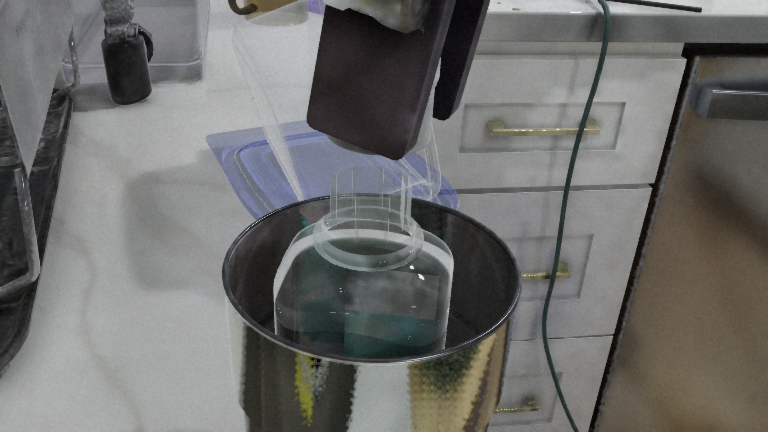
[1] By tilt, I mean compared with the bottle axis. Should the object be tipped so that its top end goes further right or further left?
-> left
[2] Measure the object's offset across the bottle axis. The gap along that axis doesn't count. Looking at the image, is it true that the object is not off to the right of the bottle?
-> No
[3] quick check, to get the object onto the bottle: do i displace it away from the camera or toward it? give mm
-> toward the camera, 11.0 mm
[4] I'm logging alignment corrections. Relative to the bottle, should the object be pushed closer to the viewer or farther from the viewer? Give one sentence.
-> It should be pushed closer to the viewer.
